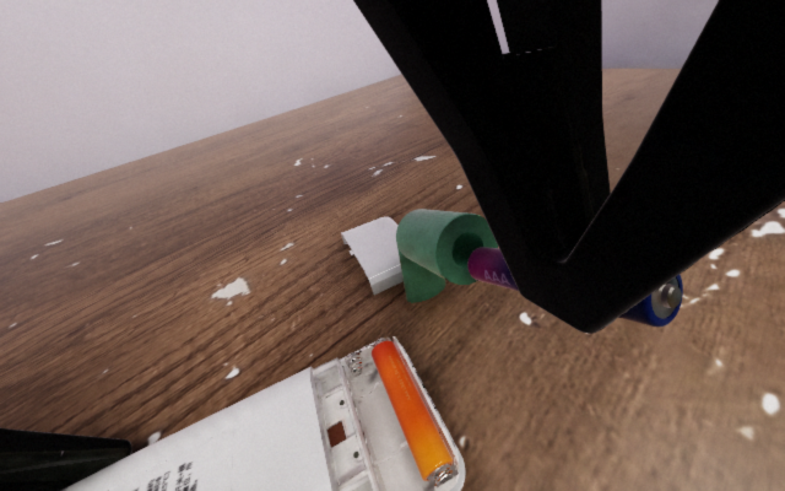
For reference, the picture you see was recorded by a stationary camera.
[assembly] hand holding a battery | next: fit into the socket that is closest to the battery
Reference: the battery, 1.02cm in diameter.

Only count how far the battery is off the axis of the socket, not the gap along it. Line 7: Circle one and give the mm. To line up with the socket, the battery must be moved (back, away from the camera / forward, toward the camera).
Forward, toward the camera, 2 mm
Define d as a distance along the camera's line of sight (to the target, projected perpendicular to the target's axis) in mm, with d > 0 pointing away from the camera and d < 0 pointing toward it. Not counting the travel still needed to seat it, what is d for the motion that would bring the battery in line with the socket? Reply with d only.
-2
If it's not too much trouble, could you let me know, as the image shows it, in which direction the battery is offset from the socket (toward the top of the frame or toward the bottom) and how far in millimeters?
Toward the bottom of the frame, 3 mm
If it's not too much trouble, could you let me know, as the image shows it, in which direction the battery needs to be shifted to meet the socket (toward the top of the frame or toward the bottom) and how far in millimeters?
Toward the top of the frame, 3 mm
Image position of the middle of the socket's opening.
(468, 250)
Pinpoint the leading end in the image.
(480, 263)
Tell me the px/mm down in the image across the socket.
3.2
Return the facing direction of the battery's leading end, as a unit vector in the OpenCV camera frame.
[-0.35, -0.05, 0.94]
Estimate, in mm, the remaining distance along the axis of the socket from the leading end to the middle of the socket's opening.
5 mm
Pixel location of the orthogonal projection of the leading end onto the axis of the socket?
(478, 253)
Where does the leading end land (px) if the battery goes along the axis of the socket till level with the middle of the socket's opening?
(470, 259)
